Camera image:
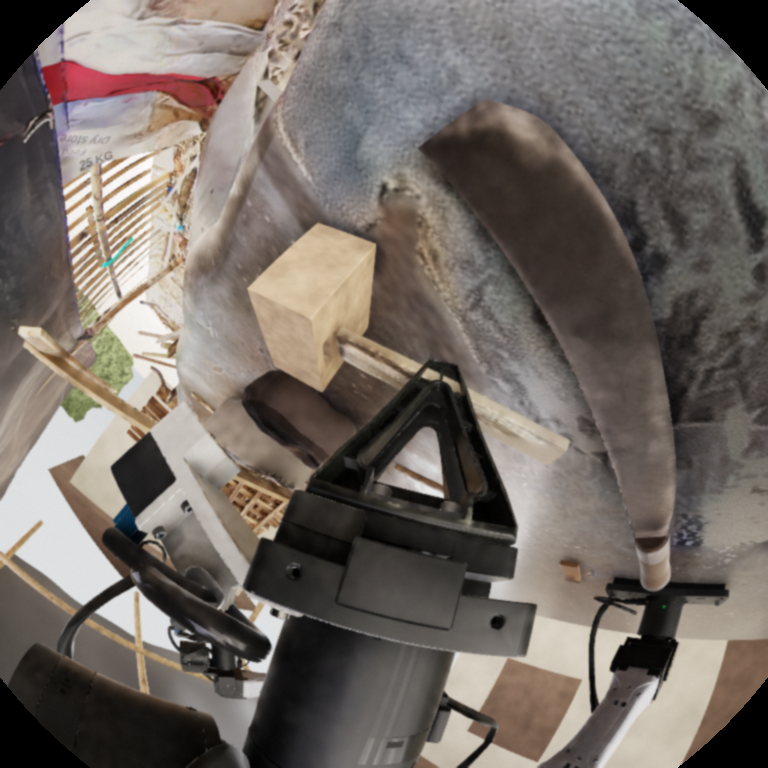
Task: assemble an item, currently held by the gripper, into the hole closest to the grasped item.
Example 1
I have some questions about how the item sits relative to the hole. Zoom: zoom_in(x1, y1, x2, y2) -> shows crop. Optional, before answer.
zoom_in(310, 270, 460, 420)
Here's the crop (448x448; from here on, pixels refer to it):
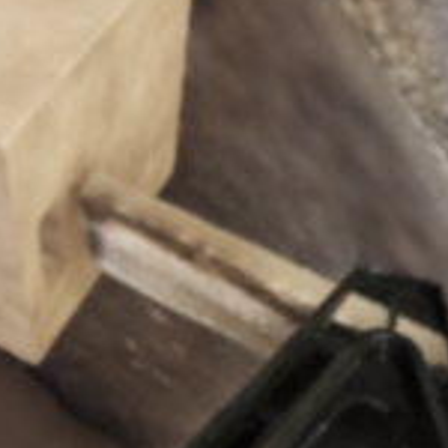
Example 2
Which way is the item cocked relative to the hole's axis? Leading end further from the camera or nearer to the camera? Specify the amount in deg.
7° further
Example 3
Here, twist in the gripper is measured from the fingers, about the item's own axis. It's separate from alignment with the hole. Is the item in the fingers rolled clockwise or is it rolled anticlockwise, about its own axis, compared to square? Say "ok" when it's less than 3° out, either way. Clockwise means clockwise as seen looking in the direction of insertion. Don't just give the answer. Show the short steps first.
Across its leading end, its midline runs from [84, 235] to [105, 208]
Square in the fingers, that would run from [83, 234] to [105, 210]
So it's rolled about 6° anticlockwise
Final answer: anticlockwise
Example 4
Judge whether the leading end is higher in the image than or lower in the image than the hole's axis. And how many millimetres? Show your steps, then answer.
Leading end at [94, 222], hole at [52, 248]
Gap along the axis ≈ 4.3 mm
Pushed straight in, it lands at [72, 210]
Its miss has a component of 42.4 px toward the top of the picture
Scale that way ≈ 6.22 px/mm
Offset = 42.4 / 6.22 = 6.8 mm
Final answer: 6.8 mm higher
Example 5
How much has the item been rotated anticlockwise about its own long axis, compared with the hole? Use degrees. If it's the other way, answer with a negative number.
1
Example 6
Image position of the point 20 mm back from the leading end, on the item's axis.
[201, 274]
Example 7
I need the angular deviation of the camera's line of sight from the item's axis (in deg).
66
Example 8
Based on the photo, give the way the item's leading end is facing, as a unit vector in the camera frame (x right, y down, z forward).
[-0.86, -0.44, 0.25]
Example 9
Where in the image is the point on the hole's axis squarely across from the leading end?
[74, 259]
